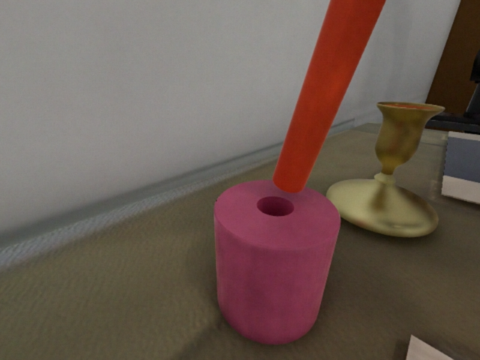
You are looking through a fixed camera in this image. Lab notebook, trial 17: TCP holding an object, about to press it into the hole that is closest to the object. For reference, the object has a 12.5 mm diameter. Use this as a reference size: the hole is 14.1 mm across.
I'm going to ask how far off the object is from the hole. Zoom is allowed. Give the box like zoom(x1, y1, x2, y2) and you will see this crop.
zoom(160, 40, 360, 240)
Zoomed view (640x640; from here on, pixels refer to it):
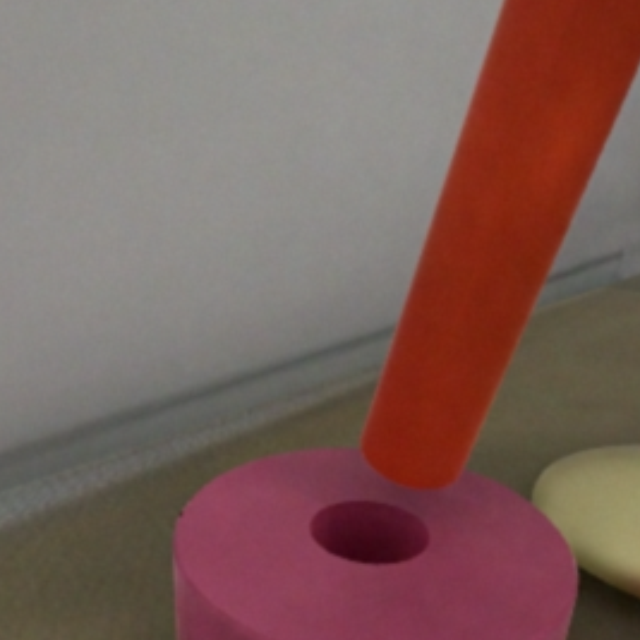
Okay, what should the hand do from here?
Tilt the object's back end 11.2° left and 9.1° farther from the camera, pivoting on its bottom. Shift the object 3.7 mm left and 5.9 mm closer to the camera. Then guide it straight in.
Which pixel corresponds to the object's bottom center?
(408,459)
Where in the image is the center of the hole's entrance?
(369,530)
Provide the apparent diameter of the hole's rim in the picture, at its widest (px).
121 px
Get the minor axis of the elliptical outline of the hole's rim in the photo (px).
62 px
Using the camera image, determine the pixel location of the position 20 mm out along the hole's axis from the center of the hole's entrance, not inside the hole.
(384,370)
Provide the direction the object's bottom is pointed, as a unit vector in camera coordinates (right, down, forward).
[-0.17, 0.79, 0.59]
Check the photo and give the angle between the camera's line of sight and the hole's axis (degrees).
58.6°
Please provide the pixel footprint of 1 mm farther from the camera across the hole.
4.4
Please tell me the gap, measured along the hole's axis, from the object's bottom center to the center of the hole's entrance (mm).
6.9 mm
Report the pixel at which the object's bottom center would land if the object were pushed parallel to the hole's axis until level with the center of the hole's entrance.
(402,509)
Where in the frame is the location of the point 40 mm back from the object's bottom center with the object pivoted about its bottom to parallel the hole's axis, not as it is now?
(451,89)
